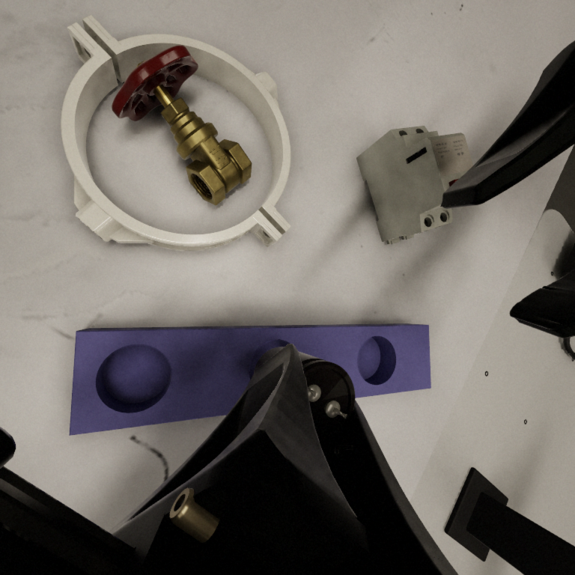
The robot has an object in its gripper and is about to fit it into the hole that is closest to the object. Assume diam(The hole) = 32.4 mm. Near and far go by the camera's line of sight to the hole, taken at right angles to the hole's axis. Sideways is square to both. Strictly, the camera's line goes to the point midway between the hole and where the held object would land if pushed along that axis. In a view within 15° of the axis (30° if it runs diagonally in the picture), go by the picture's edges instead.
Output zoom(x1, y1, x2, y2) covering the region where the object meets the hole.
zoom(200, 310, 350, 460)
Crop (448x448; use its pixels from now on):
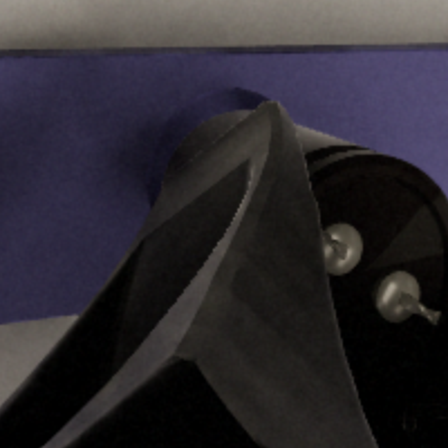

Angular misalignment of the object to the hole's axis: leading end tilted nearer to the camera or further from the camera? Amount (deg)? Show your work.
If it were straight, the object would be seen about 24° from end-on
It's seen about 23° from end-on
Its tail end leans 24 - 23 = 1° nearer to the camera, so its leading end points further from the camera
Final answer: Further, 1 deg

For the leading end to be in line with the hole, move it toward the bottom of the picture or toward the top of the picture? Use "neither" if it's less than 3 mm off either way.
neither

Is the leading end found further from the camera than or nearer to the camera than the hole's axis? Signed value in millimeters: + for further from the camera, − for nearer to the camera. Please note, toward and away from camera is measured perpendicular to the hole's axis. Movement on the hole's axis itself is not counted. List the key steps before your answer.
Leading end at (237, 191), hole at (228, 172)
Gap along the axis ≈ 15.1 mm
Pushed straight in, it lands at (209, 175)
Its miss has a component of 15.5 px nearer to the camera
Scale that way ≈ 4.83 px/mm
Offset = 15.5 / 4.83 = 3.2 mm
Final answer: -3.2
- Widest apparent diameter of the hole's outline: 174 px
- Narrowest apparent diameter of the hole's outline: 154 px
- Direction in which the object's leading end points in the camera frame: [-0.36, 0.08, 0.93]
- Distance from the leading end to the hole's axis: 3.9 mm
